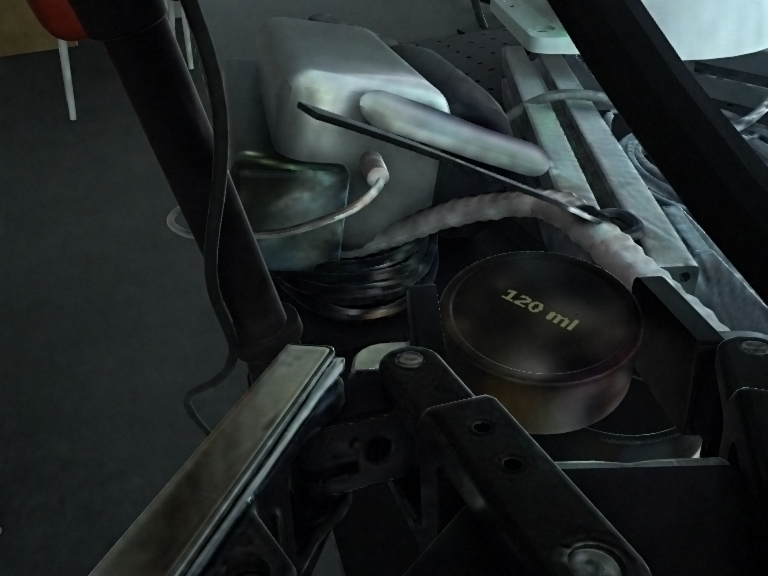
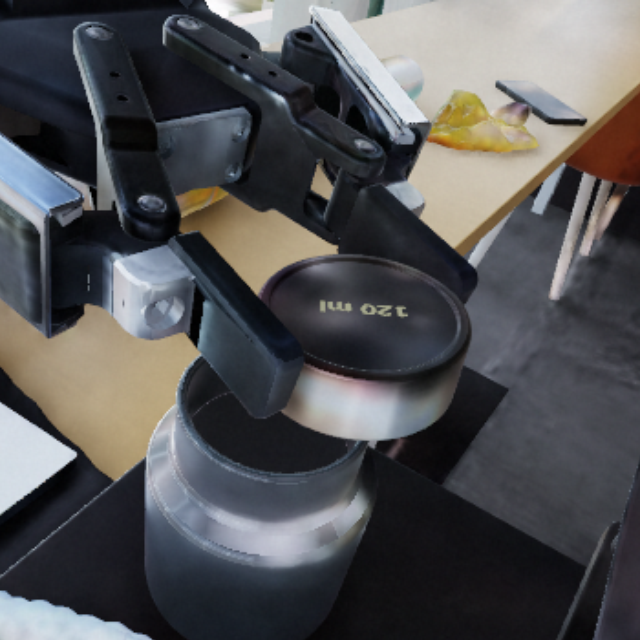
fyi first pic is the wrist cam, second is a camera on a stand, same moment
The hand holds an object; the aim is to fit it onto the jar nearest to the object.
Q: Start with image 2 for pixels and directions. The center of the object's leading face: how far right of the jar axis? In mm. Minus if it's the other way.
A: +15.4
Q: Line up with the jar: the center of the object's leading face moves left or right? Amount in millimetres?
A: left, 15.4 mm
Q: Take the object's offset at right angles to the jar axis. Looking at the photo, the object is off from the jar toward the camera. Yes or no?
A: No
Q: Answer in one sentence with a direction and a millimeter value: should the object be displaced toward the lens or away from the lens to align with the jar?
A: It should be displaced 13.5 mm toward the lens.
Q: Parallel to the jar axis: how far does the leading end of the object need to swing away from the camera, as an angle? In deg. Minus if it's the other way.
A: +1
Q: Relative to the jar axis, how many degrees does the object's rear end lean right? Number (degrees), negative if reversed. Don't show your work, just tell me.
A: -6
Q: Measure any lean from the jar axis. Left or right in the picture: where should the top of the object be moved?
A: Right
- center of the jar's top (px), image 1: [616, 371]
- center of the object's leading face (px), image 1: [532, 358]
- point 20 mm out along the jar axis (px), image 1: [624, 305]
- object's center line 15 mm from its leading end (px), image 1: [538, 313]
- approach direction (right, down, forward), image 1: [0.08, 0.84, 0.54]
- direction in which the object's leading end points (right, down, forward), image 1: [0.03, 0.79, 0.61]
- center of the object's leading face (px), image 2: [353, 368]
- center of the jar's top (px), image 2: [277, 398]
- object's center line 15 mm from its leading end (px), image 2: [362, 314]
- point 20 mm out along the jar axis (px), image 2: [291, 326]
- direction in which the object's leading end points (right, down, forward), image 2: [-0.07, 0.72, 0.69]
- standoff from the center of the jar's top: 2.9 mm
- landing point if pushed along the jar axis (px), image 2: [350, 377]
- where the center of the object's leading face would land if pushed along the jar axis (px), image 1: [532, 367]
